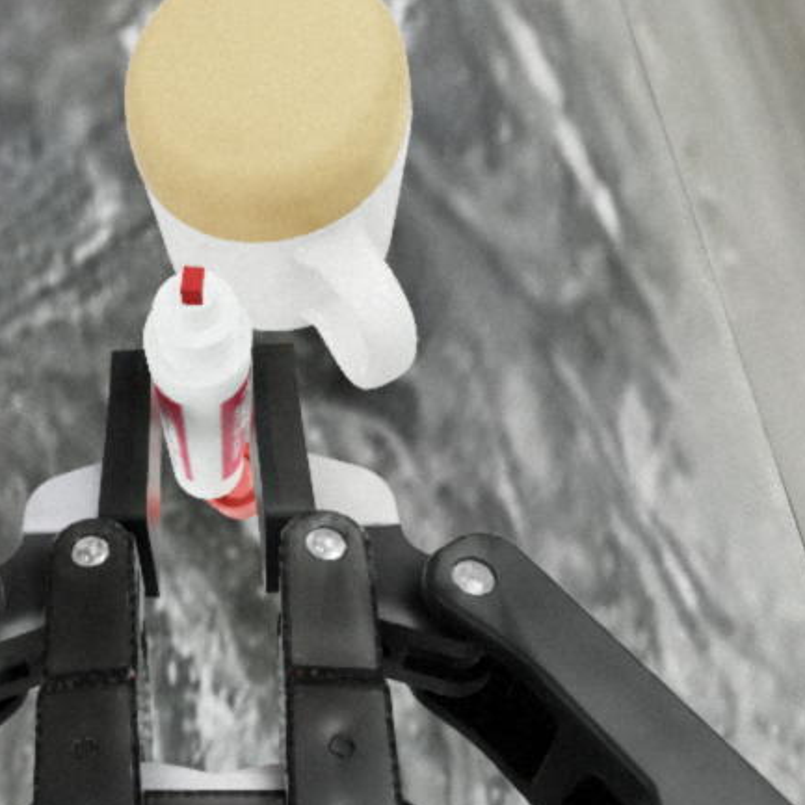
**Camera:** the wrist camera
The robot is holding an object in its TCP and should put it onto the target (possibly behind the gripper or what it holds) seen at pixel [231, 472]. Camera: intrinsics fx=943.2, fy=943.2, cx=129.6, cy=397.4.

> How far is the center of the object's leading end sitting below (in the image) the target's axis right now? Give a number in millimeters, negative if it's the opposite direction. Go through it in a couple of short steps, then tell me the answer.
Lower end at (208, 466), target at (231, 472)
Gap along the axis ≈ 1.1 mm
Pushed straight on, it lands at (208, 466)
Its miss has a component of 6.0 px toward the top of the picture
Scale that way ≈ 3.97 px/mm
Offset = 6.0 / 3.97 = 1.5 mm
Answer: -1.5

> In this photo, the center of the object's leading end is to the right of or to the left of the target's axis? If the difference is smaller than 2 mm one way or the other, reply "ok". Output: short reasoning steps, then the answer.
Lower end at (208, 466), target at (231, 472)
Gap along the axis ≈ 1.1 mm
Pushed straight on, it lands at (208, 466)
Its miss has a component of 23.1 px to the left
Scale that way ≈ 4.01 px/mm
Offset = 23.1 / 4.01 = 5.8 mm
Answer: left

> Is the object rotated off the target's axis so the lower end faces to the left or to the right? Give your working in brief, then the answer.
Lower end at (208, 466)
50 mm back along its center line: (203, 410)
If it were straight, that would be at (179, 422)
The difference has a component of 23.8 px to the right
At about 5.02 px/mm, that's 23.8 / 5.02 = 4.7 mm
Its top leans asin(4.7 / 50) = 5° that way, so its lower end points to the left
Answer: left

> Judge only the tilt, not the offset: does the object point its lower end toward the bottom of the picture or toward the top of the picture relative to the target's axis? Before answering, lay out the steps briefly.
Lower end at (208, 466)
50 mm back along its center line: (203, 410)
If it were straight, that would be at (179, 422)
The difference has a component of 11.4 px toward the top of the picture
At about 4.92 px/mm, that's 11.4 / 4.92 = 2.3 mm
Its top leans asin(2.3 / 50) = 3° that way, so its lower end points toward the bottom of the picture
Answer: down

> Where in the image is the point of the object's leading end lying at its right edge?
(242, 465)

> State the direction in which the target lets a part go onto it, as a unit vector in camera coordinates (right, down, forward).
[0.19, 0.24, 0.95]

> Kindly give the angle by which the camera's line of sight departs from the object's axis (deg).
13

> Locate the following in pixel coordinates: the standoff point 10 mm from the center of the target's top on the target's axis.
(228, 465)

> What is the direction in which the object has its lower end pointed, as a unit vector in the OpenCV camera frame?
[0.10, 0.29, 0.95]
